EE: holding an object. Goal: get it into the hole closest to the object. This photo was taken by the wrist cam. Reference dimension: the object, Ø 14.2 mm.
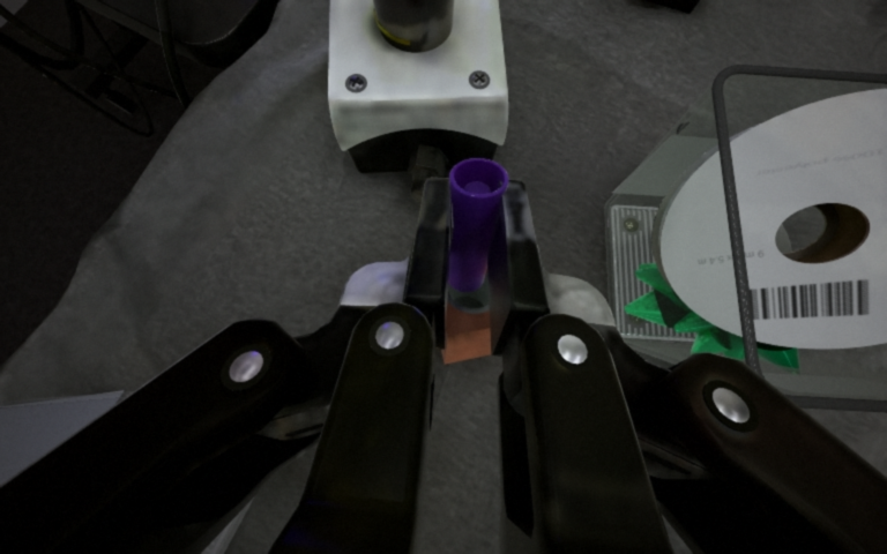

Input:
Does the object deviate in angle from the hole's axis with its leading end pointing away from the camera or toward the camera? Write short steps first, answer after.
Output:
Leading end at (465, 275)
30 mm back along its center line: (472, 220)
If it were straight, that would be at (476, 208)
The difference has a component of 10.5 px toward the camera
At about 2.16 px/mm, that's 10.5 / 2.16 = 4.9 mm
Its rear end leans asin(4.9 / 30) = 9° that way, so its leading end points away from the camera
Answer: Away
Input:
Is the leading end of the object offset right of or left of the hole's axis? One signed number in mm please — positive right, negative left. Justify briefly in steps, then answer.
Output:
Leading end at (465, 275), hole at (471, 288)
Gap along the axis ≈ 4.3 mm
Pushed straight in, it lands at (464, 283)
Its miss has a component of 8.4 px left
Scale that way ≈ 2.63 px/mm
Offset = 8.4 / 2.63 = 3.2 mm
Answer: -3.2
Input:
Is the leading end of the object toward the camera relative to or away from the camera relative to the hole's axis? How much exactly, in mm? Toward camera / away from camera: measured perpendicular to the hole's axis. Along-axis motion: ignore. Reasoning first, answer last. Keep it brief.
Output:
Leading end at (465, 275), hole at (471, 288)
Gap along the axis ≈ 4.3 mm
Pushed straight in, it lands at (464, 283)
Its miss has a component of 4.4 px away from the camera
Scale that way ≈ 2.04 px/mm
Offset = 4.4 / 2.04 = 2.2 mm
Answer: 2.2 mm away
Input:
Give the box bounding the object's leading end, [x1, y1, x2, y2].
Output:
[446, 260, 484, 292]
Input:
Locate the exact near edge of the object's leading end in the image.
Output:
(462, 292)
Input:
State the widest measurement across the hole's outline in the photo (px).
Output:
47
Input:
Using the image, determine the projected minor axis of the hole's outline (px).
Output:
36
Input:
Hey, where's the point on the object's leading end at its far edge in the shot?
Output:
(468, 260)
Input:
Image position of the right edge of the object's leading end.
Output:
(484, 279)
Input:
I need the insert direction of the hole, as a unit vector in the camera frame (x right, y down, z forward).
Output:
[-0.05, 0.64, 0.77]
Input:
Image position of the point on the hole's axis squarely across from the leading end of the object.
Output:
(473, 281)
